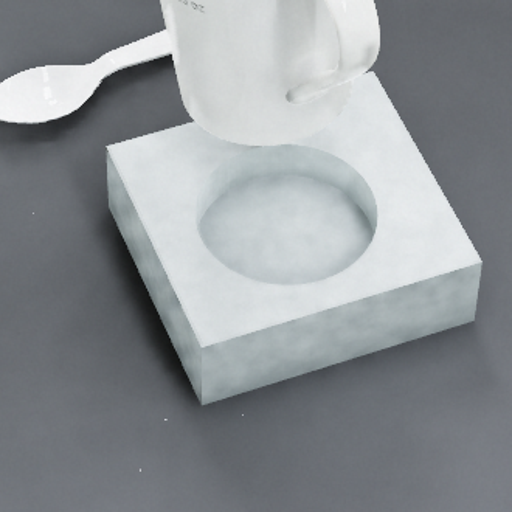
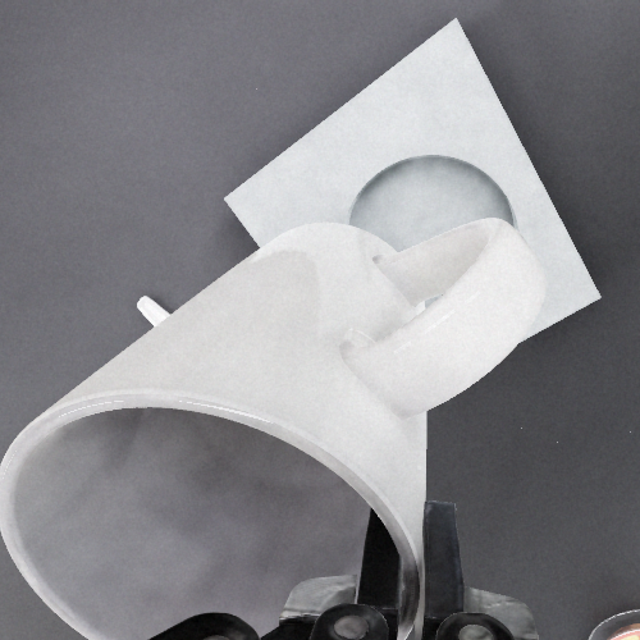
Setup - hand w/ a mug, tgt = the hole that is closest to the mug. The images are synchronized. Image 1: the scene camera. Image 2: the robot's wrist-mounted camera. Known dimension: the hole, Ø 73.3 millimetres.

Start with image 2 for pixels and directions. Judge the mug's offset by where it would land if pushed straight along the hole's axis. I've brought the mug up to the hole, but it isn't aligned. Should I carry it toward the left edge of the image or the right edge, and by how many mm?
The right edge, 28.7 mm
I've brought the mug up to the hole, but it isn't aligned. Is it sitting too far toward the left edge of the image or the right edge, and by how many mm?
The left edge, 28.7 mm
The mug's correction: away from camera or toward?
Toward the camera.
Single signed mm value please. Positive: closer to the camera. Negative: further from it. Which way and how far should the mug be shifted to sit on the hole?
25.1
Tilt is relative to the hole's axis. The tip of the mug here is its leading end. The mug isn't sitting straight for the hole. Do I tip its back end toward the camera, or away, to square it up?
Toward
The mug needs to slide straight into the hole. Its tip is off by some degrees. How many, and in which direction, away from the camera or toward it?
6 degrees, toward the camera.
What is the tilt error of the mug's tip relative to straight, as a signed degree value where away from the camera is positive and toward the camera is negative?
-6°
